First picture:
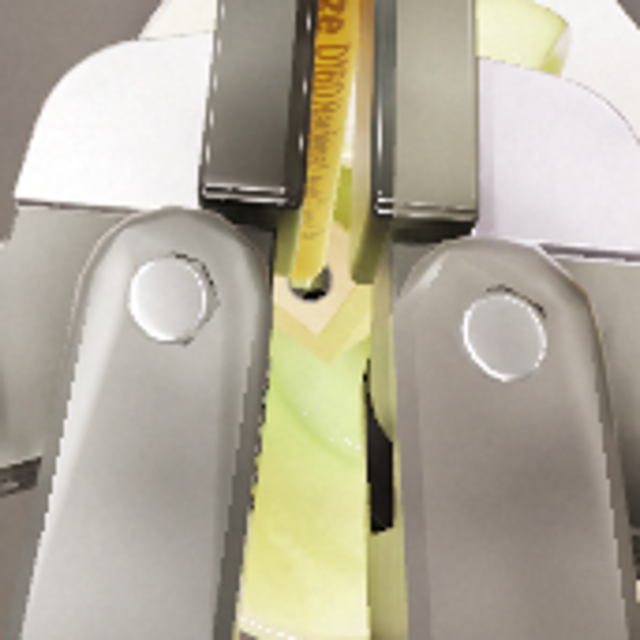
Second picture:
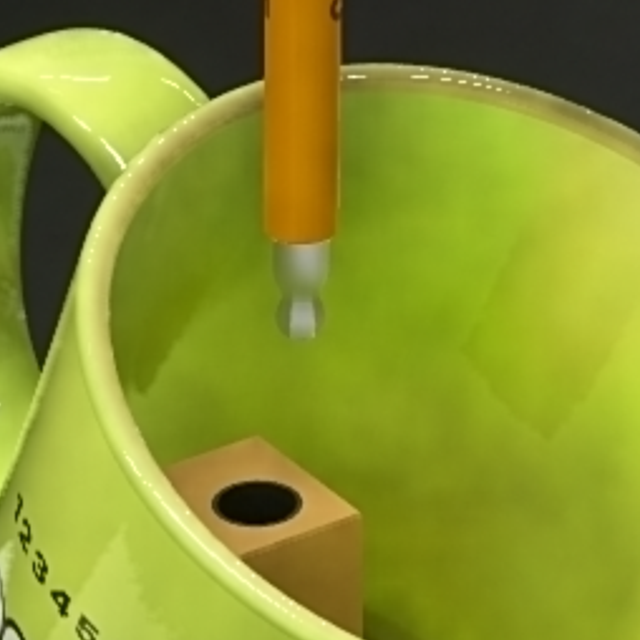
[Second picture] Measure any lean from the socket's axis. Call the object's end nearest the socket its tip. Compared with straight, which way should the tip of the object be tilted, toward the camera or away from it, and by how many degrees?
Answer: Away from the camera, 6°

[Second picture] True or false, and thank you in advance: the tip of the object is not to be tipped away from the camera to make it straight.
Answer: False

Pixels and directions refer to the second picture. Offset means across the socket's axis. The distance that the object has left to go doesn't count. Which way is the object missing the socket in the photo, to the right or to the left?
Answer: It's missing it to the right.

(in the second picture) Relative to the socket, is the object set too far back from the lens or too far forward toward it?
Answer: Too far forward toward the lens, 2 mm.
